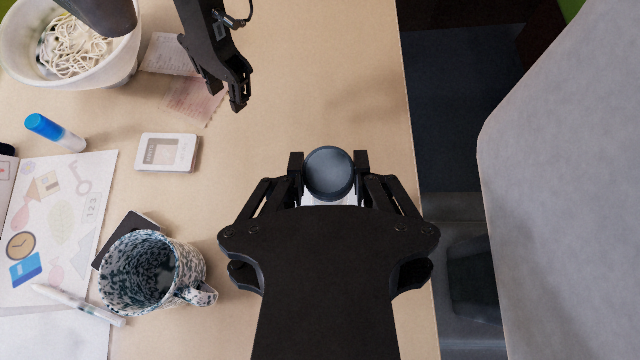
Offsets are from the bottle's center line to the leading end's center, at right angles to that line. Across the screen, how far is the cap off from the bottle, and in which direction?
1.9 mm to the right
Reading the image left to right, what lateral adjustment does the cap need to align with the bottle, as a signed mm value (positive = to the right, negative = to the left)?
-1.9 mm
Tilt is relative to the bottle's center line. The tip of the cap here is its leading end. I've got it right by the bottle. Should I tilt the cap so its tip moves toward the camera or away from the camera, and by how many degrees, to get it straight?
Tip toward the camera, 6°
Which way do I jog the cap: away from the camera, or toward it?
away
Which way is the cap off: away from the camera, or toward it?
toward
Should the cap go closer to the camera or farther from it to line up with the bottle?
Farther
